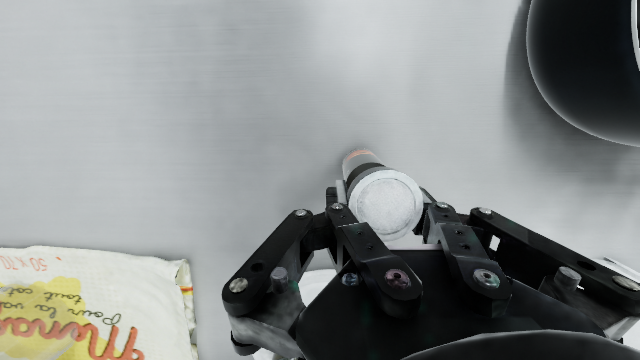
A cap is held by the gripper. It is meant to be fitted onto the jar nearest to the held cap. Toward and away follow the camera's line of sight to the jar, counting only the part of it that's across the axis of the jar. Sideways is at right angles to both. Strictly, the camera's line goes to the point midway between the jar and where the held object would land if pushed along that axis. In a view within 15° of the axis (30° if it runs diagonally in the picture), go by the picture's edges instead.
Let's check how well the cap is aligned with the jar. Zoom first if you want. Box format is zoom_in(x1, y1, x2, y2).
zoom_in(290, 130, 420, 260)
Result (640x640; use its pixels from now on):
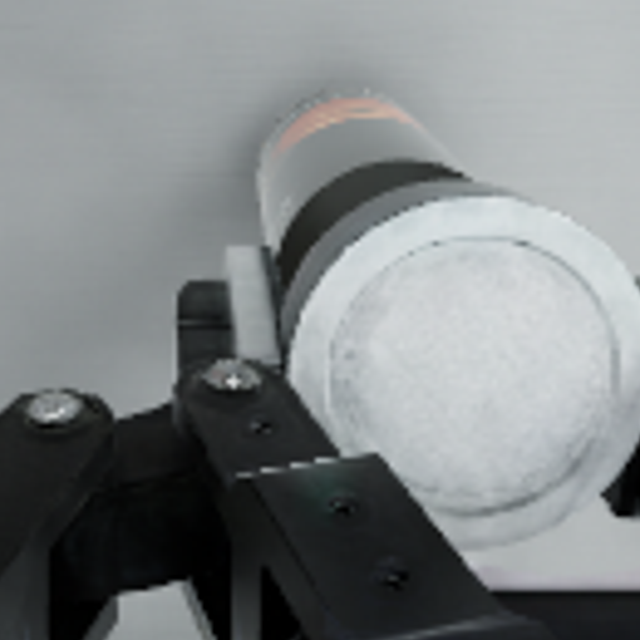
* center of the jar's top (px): (398, 282)
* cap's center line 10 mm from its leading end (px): (466, 372)
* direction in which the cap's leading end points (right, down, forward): [0.00, -0.20, 0.98]
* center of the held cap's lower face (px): (444, 347)
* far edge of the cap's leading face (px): (516, 486)

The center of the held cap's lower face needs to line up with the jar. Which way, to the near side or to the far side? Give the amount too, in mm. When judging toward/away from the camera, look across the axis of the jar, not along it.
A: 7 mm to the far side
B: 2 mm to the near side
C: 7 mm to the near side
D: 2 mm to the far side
A
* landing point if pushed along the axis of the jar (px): (388, 242)
